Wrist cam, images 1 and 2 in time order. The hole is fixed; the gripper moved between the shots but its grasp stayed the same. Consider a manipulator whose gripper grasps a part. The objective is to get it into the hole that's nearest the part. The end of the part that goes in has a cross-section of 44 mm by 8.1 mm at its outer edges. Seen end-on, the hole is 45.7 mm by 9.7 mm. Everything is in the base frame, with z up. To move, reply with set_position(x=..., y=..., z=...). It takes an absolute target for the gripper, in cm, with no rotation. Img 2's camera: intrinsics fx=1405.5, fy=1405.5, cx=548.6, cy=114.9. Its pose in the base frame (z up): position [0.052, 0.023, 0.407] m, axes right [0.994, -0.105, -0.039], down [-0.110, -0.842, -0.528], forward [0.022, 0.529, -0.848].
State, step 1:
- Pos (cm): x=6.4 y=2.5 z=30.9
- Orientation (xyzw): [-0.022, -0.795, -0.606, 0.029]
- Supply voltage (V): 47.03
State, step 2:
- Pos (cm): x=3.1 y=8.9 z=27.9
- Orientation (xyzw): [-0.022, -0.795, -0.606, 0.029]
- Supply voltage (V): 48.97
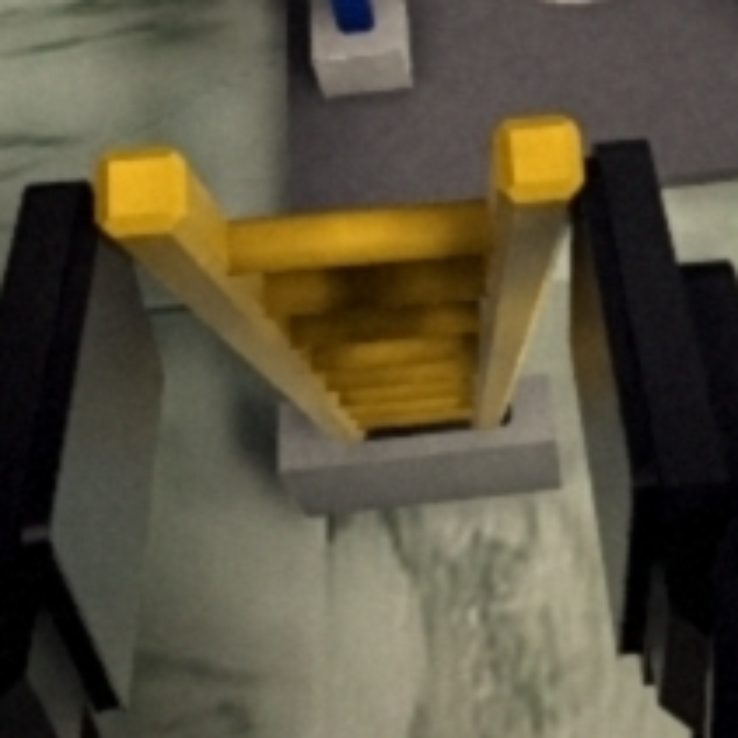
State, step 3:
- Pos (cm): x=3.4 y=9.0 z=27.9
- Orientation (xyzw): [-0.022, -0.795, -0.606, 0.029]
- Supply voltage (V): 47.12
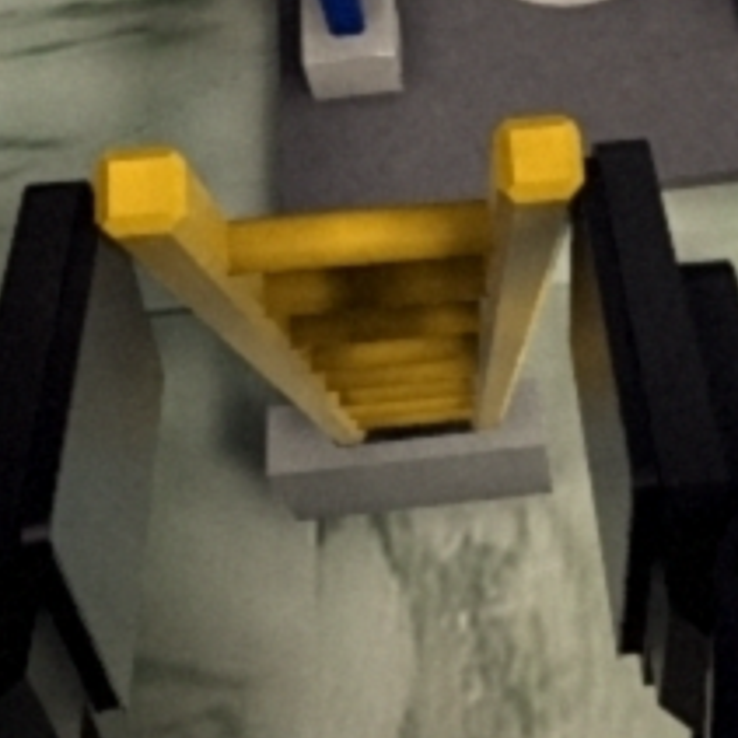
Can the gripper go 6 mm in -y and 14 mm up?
set_position(x=3.4, y=8.4, z=29.3)

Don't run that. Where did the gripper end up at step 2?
x=3.1 y=8.9 z=27.9

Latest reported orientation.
[-0.022, -0.795, -0.606, 0.029]
